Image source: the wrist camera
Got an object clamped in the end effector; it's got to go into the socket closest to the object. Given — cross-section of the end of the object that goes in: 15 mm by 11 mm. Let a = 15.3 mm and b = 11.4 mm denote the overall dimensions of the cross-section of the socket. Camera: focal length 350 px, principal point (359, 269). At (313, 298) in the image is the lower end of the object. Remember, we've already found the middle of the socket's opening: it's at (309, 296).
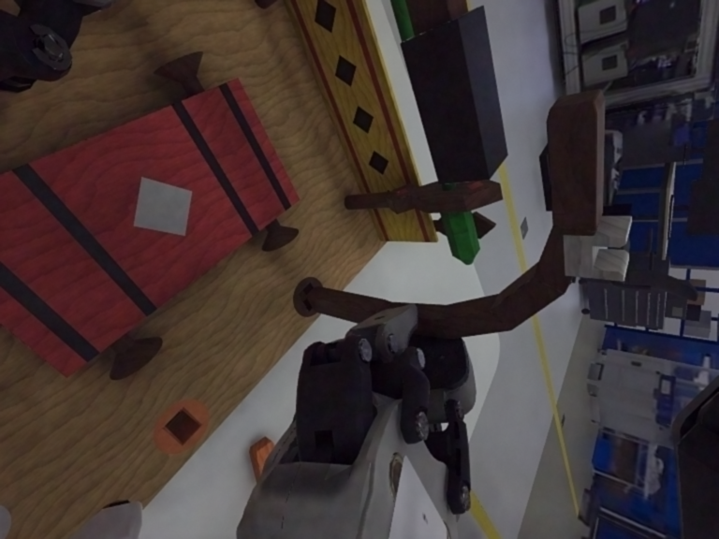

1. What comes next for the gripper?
Shift the object 2 mm nearer to the camera. Then slide it straight in.
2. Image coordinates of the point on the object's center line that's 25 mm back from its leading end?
(339, 304)
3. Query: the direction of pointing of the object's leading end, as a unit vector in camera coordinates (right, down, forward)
[-0.75, -0.10, 0.65]
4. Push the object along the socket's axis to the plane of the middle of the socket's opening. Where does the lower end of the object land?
(311, 298)
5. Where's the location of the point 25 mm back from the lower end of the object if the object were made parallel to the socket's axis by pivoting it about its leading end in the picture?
(338, 303)
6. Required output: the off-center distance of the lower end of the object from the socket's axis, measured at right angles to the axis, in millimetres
2
